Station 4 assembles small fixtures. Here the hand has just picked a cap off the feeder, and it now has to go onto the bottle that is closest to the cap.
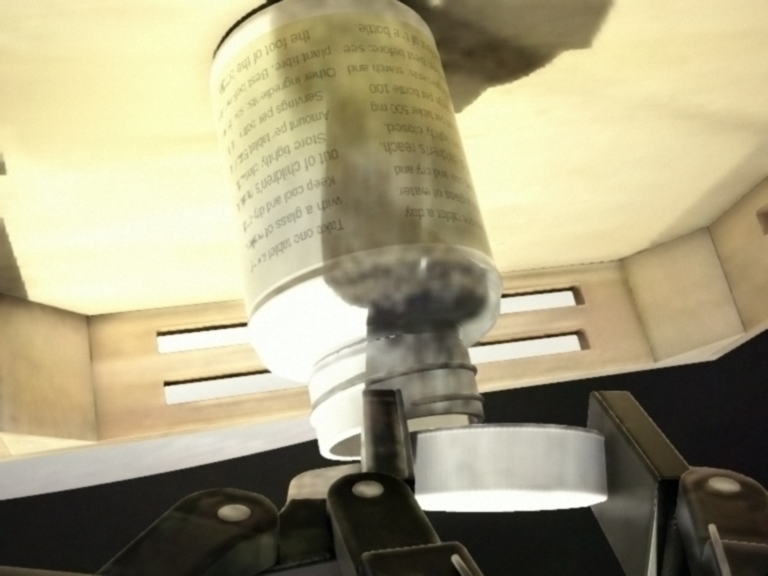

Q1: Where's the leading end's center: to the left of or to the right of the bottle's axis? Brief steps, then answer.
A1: Leading end at [495, 440], bottle at [403, 437]
Gap along the axis ≈ 7.9 mm
Pushed straight on, it lands at [485, 400]
Its miss has a component of 88.3 px to the right
Scale that way ≈ 5.05 px/mm
Offset = 88.3 / 5.05 = 17.5 mm
Answer: right

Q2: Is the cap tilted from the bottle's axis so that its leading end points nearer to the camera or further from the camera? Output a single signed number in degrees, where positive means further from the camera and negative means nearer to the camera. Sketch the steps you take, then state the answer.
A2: Leading end at [495, 440]
10 mm back along its center line: [498, 495]
If it were straight, that would be at [509, 494]
The difference has a component of 0.3 px further from the camera
At about 0.7 px/mm, that's 0.3 / 0.7 = 0.4 mm
Its tail end leans asin(0.4 / 10) = 2° that way, so its leading end points nearer to the camera
Answer: -2

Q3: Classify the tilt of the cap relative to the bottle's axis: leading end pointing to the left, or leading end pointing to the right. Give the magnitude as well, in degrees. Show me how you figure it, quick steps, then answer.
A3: Leading end at [495, 440]
10 mm back along its center line: [498, 495]
If it were straight, that would be at [509, 494]
The difference has a component of 11.0 px to the left
At about 5.5 px/mm, that's 11.0 / 5.5 = 2.0 mm
Its tail end leans asin(2.0 / 10) = 12° that way, so its leading end points to the right
Answer: right, 12°

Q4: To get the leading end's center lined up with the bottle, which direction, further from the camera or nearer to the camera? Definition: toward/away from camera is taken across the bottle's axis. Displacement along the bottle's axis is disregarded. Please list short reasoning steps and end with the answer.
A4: Leading end at [495, 440], bottle at [403, 437]
Gap along the axis ≈ 7.9 mm
Pushed straight on, it lands at [485, 400]
Its miss has a component of 18.0 px nearer to the camera
Scale that way ≈ 1.06 px/mm
Offset = 18.0 / 1.06 = 17.0 mm
Answer: further
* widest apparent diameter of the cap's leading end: 218 px
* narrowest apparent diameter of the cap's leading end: 32 px
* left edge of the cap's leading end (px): [388, 443]
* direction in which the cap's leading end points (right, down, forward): [-0.01, -0.95, 0.31]
